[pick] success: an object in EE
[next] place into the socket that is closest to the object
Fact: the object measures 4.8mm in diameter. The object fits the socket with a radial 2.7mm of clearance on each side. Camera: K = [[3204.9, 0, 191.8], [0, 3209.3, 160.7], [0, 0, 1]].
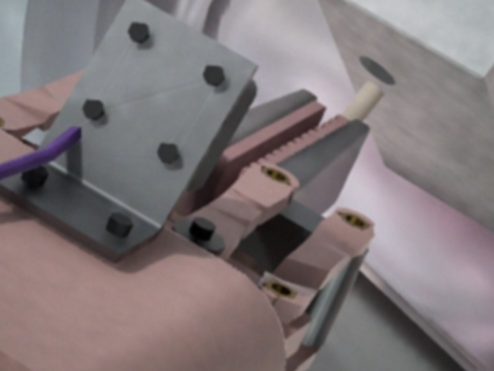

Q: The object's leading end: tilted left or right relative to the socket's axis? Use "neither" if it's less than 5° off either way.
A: neither
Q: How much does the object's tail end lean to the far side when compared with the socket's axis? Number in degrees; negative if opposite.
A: 0.4
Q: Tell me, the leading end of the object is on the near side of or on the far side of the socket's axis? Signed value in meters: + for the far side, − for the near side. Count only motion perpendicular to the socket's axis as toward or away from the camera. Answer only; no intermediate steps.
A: -0.0086
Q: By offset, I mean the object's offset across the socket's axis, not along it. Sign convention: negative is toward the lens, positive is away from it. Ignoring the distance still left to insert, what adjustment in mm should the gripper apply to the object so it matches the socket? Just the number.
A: 8.6
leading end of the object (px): (375, 88)
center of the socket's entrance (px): (377, 70)
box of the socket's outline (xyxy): [358, 55, 395, 85]
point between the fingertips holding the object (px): (313, 149)
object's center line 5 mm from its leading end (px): (361, 105)
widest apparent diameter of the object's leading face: 21 px
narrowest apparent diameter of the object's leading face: 6 px
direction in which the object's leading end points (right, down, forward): [0.61, -0.76, 0.22]
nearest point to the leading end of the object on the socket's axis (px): (361, 90)
